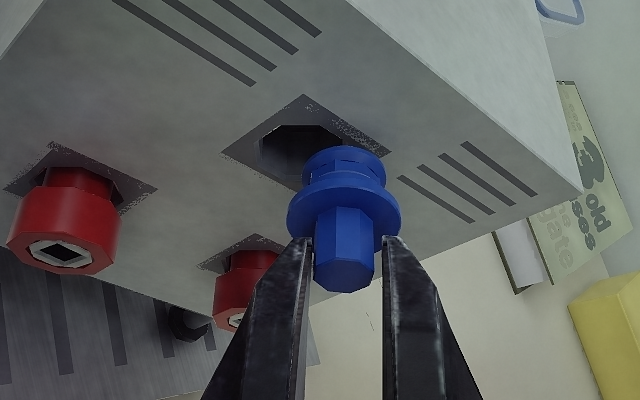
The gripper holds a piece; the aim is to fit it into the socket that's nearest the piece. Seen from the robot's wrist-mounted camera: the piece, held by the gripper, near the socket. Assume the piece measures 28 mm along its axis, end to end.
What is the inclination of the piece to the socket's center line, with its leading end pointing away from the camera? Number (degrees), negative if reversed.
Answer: 9.1
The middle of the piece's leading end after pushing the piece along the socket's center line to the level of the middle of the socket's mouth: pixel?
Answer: (343, 147)
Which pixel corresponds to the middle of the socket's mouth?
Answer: (301, 153)
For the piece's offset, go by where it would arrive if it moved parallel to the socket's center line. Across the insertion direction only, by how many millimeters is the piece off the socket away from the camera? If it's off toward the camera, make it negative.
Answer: -2 mm
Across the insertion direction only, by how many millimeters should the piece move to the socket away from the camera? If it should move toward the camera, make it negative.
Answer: +2 mm
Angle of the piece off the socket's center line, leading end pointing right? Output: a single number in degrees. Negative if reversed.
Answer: 1.4
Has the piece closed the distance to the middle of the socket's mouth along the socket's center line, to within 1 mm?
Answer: no
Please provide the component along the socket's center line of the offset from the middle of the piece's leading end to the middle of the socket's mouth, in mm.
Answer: 6
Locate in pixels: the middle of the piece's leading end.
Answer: (343, 170)
